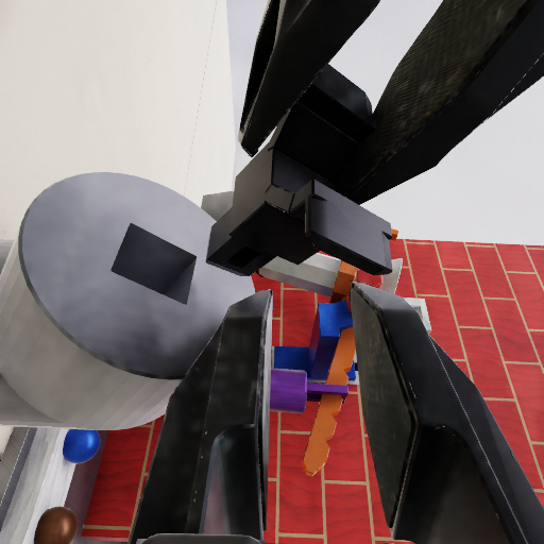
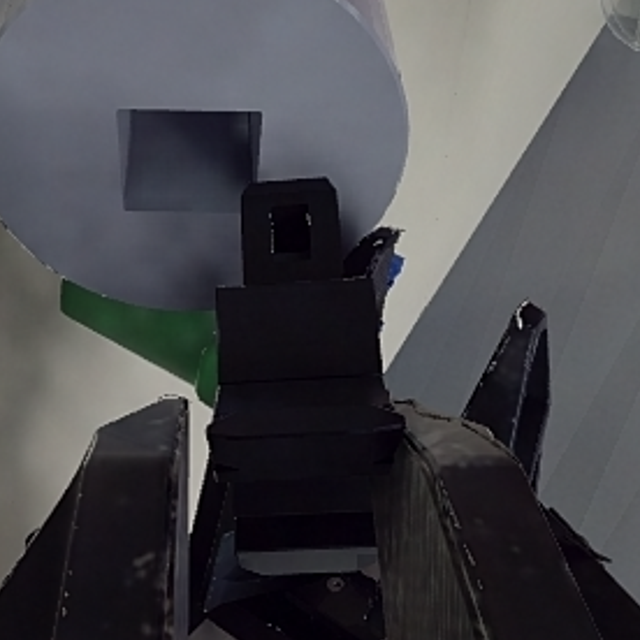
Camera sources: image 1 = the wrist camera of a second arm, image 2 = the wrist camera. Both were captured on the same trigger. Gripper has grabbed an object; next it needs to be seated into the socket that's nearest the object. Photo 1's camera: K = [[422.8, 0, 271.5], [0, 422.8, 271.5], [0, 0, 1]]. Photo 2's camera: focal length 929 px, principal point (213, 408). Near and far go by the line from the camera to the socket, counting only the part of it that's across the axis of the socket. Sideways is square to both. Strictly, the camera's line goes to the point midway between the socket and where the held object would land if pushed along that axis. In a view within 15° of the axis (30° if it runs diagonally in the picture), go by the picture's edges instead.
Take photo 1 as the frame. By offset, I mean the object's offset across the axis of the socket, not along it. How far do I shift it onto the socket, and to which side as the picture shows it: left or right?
11.5 mm to the left
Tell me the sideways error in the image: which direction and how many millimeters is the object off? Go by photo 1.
Right, 11.5 mm
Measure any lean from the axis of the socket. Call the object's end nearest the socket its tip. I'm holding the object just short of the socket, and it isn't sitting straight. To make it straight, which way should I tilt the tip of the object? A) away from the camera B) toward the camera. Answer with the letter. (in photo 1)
B
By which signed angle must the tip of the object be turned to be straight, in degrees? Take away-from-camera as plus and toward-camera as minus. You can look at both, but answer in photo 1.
-11°
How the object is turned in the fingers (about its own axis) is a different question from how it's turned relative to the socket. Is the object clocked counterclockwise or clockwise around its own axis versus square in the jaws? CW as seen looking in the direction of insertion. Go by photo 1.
Counterclockwise
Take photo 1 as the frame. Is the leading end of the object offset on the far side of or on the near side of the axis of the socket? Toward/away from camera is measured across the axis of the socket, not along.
Far side
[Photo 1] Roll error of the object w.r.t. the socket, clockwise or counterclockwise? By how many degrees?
Counterclockwise, 7 deg
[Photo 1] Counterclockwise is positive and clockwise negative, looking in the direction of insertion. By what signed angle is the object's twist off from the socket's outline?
+7°
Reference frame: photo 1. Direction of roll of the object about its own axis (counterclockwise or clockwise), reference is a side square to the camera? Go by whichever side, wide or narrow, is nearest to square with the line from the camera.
Counterclockwise
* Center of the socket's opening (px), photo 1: (157, 263)
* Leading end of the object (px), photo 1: (224, 256)
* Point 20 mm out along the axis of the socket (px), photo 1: (197, 211)
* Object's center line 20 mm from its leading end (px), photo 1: (271, 217)
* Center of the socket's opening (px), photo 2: (189, 163)
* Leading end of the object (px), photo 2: (288, 198)
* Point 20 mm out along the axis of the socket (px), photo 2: (187, 264)
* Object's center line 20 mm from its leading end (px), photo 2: (296, 330)
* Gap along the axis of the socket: 10.0 mm
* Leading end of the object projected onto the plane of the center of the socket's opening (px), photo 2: (284, 150)
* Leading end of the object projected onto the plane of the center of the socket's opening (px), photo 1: (204, 278)
